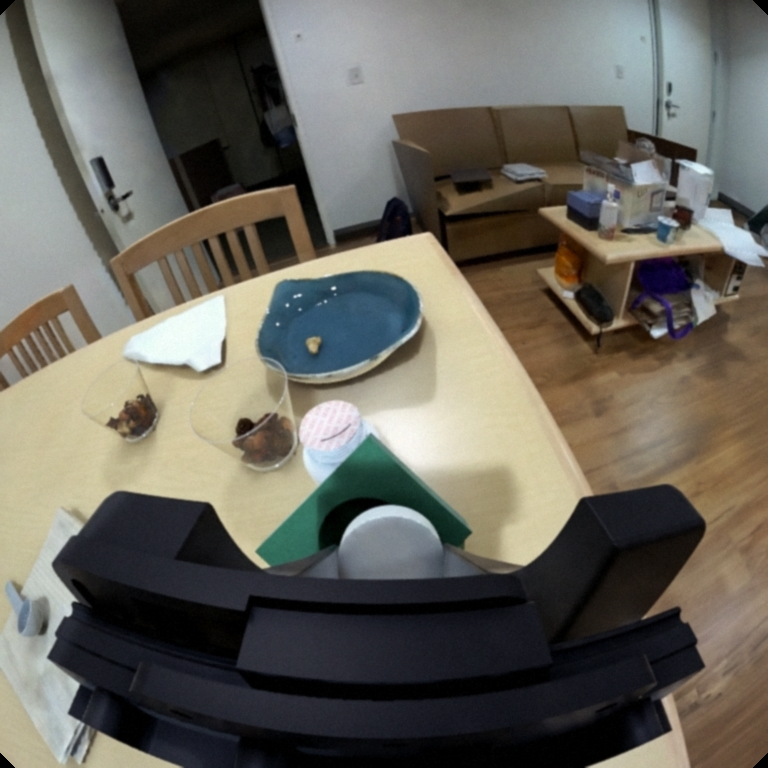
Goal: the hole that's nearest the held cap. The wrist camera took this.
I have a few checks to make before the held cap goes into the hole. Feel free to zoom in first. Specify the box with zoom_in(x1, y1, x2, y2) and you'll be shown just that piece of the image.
zoom_in(240, 380, 520, 660)
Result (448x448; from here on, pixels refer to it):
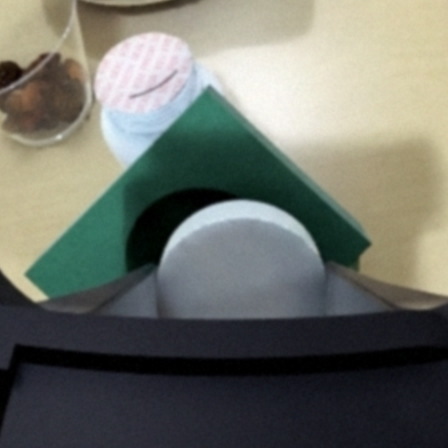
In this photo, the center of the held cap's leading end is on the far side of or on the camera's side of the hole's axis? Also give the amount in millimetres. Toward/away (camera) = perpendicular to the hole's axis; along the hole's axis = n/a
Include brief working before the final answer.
Leading end at (240, 275), hole at (202, 261)
Gap along the axis ≈ 11.3 mm
Pushed straight in, it lands at (241, 260)
Its miss has a component of 4.4 px towards the camera
Scale that way ≈ 3.05 px/mm
Offset = 4.4 / 3.05 = 1.4 mm
Final answer: camera's side, 1.4 mm
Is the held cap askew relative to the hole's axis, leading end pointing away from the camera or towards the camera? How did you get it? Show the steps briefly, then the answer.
If it were straight, the held cap would be seen about 24° from end-on
It's seen about 21° from end-on
Its rear end leans 24 - 21 = 3° towards the camera, so its leading end points away from the camera
Final answer: away
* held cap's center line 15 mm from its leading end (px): (241, 296)
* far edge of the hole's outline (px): (196, 327)
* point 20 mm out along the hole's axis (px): (197, 289)
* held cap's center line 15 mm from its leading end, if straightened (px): (240, 299)
